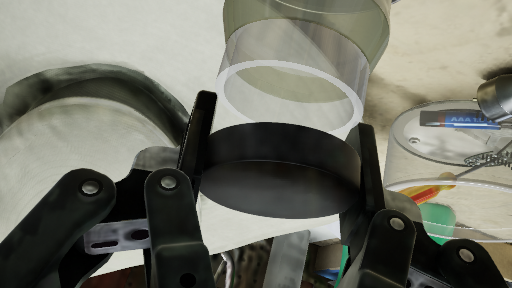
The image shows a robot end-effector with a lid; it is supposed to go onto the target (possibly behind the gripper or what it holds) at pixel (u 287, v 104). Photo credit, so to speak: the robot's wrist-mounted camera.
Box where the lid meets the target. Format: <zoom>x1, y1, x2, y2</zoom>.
<zoom>170, 0, 410, 240</zoom>
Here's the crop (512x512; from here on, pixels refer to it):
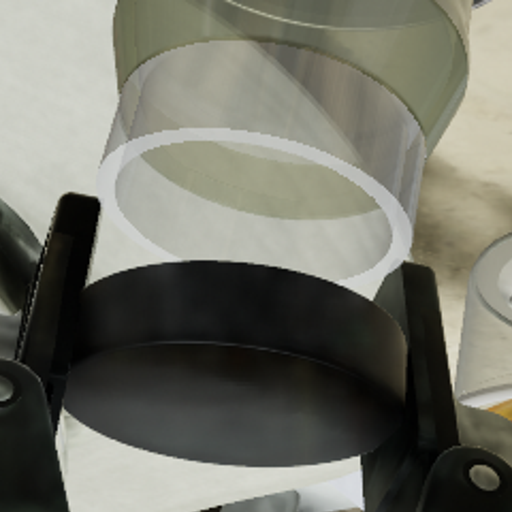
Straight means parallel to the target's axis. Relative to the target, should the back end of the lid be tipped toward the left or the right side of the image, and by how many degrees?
Toward the left side, 7 degrees
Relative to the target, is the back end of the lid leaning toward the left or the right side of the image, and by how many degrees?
Toward the right side, 7 degrees
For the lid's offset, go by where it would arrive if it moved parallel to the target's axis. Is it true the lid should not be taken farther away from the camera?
Yes
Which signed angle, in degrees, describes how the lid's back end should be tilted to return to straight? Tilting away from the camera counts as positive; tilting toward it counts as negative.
+3°
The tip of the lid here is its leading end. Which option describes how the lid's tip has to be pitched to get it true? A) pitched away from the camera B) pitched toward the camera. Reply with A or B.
B
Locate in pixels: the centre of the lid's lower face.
(232, 342)
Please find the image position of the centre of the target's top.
(250, 222)
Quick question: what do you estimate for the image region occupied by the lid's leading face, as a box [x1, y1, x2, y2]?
[65, 258, 406, 404]
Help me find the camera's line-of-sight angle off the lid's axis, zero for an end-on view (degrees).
66°
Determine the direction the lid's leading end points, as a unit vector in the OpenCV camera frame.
[0.11, -0.89, 0.44]
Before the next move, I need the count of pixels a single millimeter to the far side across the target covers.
3.7
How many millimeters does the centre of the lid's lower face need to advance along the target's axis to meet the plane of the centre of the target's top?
6.4 mm
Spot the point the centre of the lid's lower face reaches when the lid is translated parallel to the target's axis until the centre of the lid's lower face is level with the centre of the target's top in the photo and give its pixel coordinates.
(242, 303)
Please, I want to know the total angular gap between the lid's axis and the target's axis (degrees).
8°
